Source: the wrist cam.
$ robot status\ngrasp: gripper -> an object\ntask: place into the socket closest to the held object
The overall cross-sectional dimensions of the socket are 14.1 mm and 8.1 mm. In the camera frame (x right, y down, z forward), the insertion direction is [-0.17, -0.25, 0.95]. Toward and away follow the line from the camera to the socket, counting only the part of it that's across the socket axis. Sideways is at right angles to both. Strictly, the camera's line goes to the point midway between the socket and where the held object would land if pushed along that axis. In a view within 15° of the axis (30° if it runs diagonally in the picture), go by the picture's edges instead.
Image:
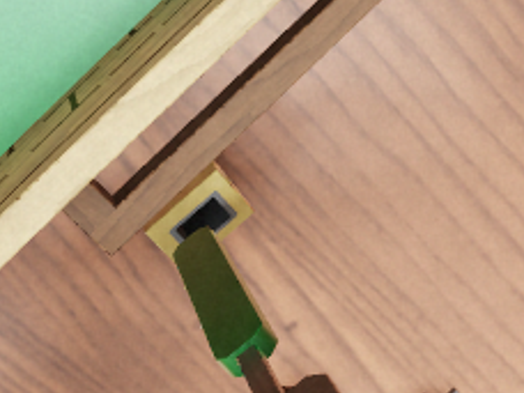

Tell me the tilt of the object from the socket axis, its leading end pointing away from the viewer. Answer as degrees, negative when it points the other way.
1
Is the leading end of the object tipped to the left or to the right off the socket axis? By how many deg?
1 degree right
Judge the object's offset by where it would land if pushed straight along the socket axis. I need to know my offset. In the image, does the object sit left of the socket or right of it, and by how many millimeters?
Left of it, 4.8 mm
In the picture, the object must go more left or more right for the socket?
More right
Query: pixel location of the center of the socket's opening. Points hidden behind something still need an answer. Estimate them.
(203, 223)
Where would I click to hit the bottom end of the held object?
(195, 244)
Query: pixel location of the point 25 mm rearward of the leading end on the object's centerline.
(213, 282)
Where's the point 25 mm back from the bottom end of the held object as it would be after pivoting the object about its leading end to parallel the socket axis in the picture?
(215, 282)
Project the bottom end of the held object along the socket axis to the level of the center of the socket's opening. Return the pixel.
(184, 225)
